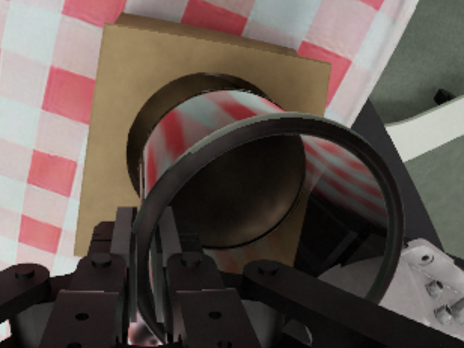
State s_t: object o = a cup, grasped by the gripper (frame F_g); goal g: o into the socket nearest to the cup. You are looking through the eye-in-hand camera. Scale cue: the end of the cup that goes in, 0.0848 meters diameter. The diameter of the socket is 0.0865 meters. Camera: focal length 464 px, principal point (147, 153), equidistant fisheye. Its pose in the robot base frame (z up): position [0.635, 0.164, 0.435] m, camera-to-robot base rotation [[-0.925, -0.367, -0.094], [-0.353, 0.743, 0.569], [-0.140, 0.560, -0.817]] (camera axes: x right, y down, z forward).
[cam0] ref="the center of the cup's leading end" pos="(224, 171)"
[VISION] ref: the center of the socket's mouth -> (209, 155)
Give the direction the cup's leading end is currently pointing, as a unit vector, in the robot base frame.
[0.03, 0.37, -0.93]

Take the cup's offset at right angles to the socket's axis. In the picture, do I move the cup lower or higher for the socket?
Move it higher in the picture.

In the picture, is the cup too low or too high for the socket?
It's too low in the picture.

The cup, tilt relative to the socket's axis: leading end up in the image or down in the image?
Up

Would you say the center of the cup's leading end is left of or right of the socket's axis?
Right

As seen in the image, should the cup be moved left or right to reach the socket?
Left

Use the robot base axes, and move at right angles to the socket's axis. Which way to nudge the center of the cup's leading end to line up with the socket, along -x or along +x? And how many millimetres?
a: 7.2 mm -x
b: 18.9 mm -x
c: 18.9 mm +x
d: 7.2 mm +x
d

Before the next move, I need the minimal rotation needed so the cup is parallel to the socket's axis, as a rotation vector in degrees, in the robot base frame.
[6, 1, 1]

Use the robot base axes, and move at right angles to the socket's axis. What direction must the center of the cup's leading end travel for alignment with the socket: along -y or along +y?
-y

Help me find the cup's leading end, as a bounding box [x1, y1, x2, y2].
[138, 88, 304, 248]

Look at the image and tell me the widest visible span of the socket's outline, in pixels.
164 px

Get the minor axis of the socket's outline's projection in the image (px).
159 px

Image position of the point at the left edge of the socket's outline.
(125, 155)

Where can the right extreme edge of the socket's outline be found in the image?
(289, 154)

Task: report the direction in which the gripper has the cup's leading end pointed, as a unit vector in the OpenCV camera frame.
[-0.02, -0.26, 0.97]

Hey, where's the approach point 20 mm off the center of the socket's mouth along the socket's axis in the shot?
(217, 161)

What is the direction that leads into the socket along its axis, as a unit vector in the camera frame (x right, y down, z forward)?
[-0.04, -0.15, 0.99]

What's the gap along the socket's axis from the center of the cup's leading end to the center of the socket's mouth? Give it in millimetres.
Unclear from nearly end-on: probably 3 to 28 mm. A side view would help.

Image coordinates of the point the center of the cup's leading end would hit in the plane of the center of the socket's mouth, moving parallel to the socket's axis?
(219, 167)

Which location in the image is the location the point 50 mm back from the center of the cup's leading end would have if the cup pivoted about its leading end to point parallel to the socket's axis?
(250, 195)
